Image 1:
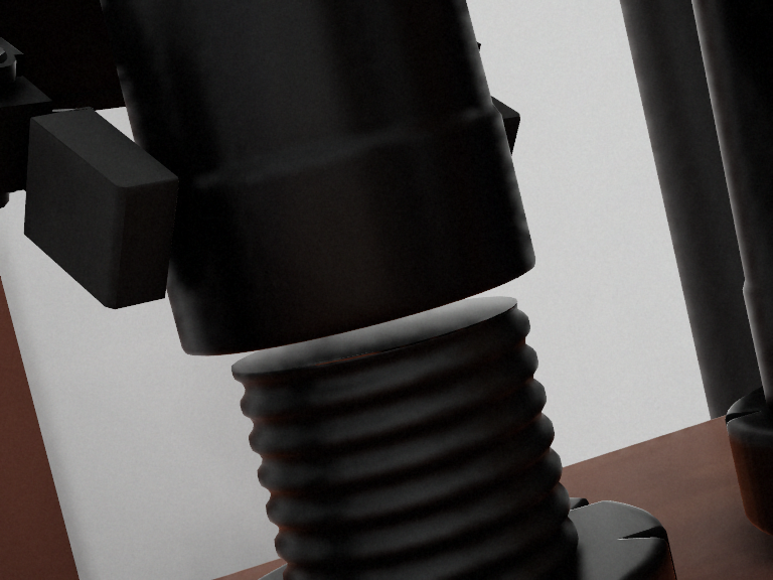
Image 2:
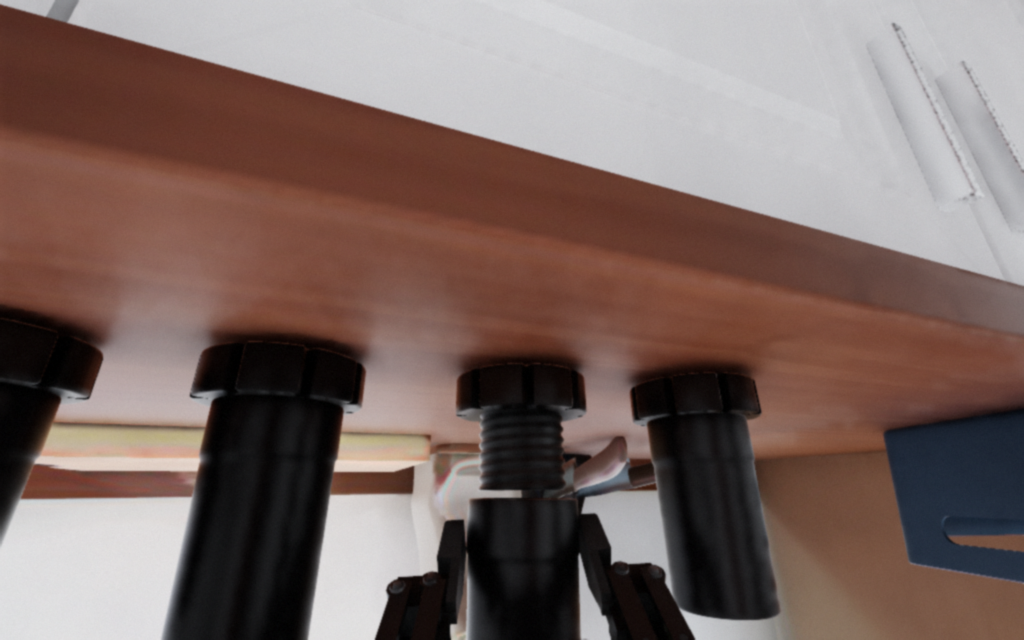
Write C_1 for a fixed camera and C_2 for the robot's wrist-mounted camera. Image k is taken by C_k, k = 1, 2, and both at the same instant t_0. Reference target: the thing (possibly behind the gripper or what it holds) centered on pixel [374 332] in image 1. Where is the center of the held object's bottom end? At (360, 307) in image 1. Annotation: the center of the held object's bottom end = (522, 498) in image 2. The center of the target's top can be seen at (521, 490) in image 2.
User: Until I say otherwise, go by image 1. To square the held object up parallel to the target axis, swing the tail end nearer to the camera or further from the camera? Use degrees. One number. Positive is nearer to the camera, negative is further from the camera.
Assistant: 0
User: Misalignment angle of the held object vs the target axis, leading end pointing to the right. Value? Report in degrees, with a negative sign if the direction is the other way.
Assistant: 1
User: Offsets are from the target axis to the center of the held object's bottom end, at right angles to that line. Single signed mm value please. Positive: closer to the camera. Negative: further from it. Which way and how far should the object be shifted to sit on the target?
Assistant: 2.0
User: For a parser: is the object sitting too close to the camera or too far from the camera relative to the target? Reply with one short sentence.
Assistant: It is too far from the camera.
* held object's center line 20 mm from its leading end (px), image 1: (319, 144)
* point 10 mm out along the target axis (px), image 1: (354, 249)
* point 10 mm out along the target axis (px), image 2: (521, 517)
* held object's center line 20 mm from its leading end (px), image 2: (523, 555)
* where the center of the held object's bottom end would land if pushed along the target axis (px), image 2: (522, 490)
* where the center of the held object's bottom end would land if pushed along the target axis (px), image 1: (366, 331)
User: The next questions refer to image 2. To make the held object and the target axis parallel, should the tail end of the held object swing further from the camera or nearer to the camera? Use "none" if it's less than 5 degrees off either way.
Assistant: none
